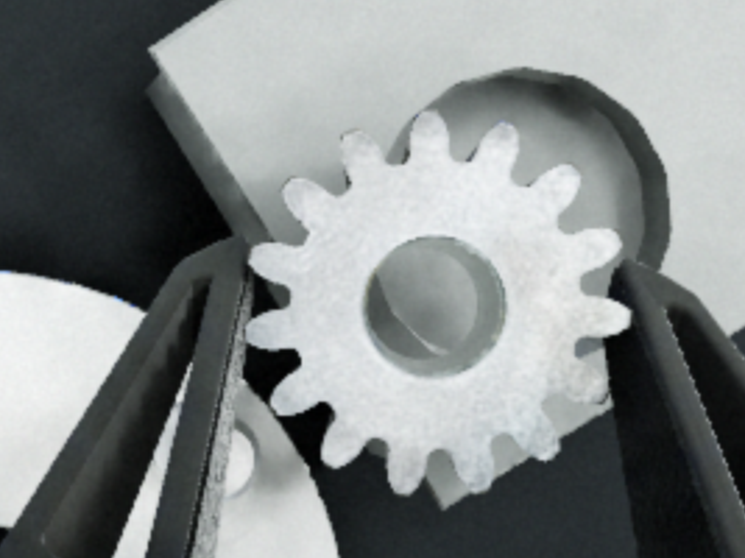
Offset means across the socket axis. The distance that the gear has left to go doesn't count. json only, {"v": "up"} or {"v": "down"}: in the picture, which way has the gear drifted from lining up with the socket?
{"v": "down"}
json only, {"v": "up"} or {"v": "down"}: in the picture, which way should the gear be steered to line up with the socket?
{"v": "up"}
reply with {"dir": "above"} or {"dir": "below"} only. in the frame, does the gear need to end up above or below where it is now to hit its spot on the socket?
{"dir": "above"}
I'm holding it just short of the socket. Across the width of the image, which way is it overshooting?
To the left.
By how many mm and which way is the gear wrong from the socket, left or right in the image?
16.9 mm left
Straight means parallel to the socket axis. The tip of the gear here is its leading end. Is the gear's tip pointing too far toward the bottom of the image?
Yes
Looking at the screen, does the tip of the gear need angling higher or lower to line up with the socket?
Higher
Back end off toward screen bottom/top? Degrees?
Toward screen top, 6°
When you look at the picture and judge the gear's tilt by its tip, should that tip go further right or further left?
The tip should go further left.
